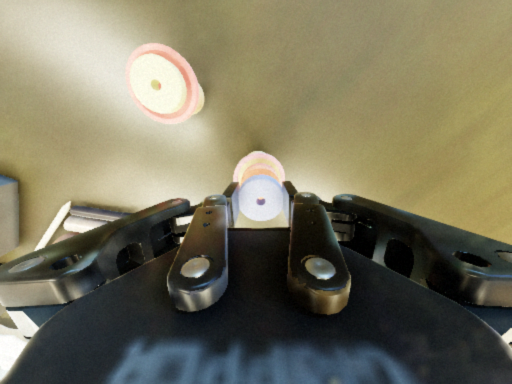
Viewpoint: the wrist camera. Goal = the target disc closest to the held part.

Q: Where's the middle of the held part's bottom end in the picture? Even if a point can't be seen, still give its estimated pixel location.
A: (260, 195)

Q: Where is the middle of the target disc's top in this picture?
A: (260, 187)

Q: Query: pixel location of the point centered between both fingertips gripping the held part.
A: (260, 193)

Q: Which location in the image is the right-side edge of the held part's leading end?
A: (283, 192)

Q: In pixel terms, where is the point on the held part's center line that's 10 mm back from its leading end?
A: (260, 200)

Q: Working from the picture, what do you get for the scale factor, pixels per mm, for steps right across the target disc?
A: 1.1

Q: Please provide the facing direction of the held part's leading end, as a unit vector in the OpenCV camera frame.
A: [0.02, -0.40, 0.91]

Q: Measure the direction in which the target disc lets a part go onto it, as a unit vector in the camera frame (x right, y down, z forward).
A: [-0.04, -0.42, 0.91]

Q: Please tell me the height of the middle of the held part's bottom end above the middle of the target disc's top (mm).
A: 16

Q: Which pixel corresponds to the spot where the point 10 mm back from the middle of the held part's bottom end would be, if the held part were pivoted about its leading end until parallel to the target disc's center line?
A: (261, 200)

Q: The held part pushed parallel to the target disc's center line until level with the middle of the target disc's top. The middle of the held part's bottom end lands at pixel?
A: (259, 187)

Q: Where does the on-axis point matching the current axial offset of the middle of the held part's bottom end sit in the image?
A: (261, 195)
